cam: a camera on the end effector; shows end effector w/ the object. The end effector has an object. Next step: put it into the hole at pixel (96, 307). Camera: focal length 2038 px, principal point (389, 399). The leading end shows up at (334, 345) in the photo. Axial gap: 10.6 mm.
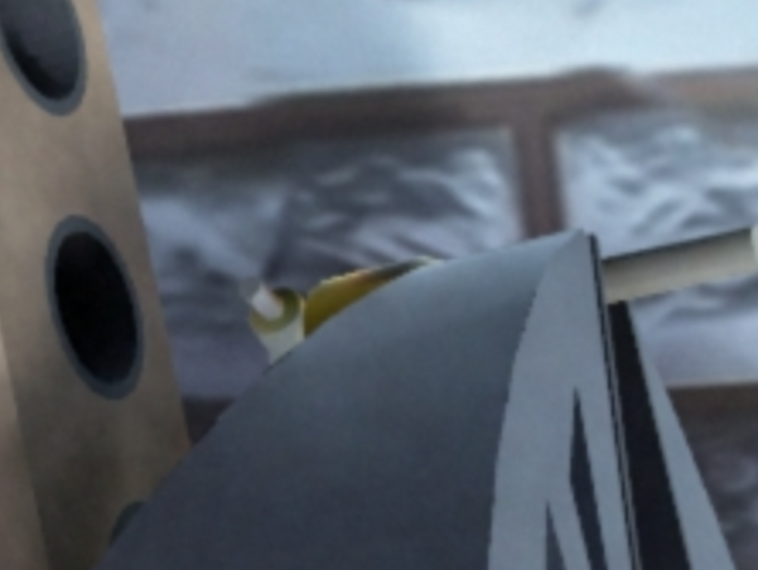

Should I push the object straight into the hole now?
Not yet. Tilt the object's tail end 7° away from the viewer, pivoting on its leading end. Move the object 5.7 mm toward the top of the picture and 9.0 mm toward the viewer. Then guide it straight in.
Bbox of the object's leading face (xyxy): [300, 282, 366, 407]
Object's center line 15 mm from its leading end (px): (555, 291)
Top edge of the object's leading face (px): (318, 282)
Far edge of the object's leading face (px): (362, 336)
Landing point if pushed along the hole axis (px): (184, 382)
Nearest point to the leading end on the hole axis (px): (256, 265)
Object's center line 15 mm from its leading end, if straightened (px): (564, 288)
